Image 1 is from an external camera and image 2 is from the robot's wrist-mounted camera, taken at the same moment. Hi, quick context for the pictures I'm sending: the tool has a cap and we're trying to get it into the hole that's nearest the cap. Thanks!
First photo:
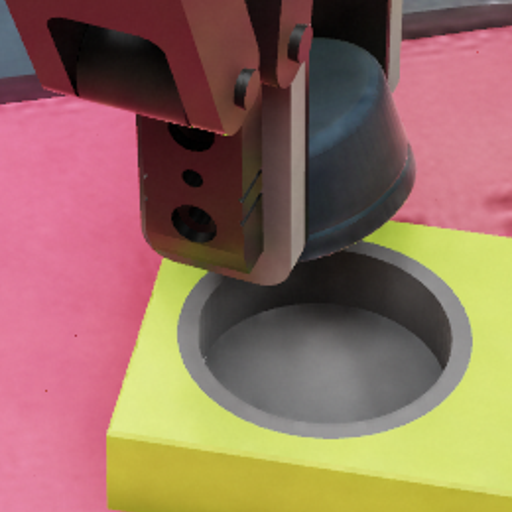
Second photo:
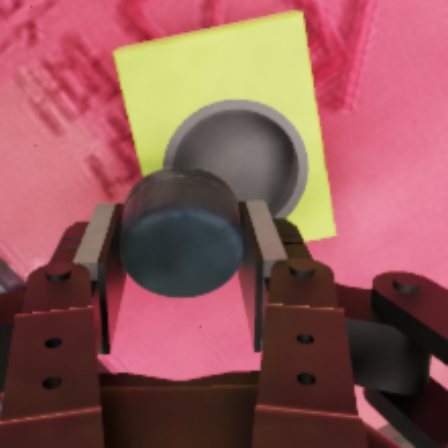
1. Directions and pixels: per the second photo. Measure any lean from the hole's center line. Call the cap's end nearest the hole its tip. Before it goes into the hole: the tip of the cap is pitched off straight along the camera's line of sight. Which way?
Toward the lens
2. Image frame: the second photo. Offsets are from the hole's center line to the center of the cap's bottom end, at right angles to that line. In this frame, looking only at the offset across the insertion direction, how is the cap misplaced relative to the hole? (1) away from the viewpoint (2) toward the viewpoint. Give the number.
1
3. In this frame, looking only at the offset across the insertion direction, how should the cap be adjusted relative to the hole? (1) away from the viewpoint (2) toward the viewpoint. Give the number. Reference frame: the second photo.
2
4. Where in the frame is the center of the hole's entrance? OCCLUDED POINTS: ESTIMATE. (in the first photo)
(324, 333)
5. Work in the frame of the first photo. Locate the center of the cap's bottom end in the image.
(309, 196)
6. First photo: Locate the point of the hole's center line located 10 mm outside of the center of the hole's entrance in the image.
(327, 280)
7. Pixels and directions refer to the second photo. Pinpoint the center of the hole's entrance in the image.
(235, 171)
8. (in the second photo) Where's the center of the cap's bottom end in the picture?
(181, 212)
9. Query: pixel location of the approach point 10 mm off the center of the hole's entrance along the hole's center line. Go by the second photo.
(237, 182)
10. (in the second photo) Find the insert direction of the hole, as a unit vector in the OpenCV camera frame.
[0.02, -0.28, 0.96]
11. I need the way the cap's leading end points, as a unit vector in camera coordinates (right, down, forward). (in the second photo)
[-0.01, -0.57, 0.82]
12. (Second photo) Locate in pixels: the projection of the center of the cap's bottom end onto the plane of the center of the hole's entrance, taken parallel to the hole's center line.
(182, 200)
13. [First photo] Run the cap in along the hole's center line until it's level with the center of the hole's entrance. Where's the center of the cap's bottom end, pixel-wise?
(307, 251)
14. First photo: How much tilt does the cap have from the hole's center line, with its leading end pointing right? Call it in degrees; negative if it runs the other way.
+18
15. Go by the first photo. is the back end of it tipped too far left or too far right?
left
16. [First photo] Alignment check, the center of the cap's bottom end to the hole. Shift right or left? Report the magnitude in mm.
Right, 3.1 mm
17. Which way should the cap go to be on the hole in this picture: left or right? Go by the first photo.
right
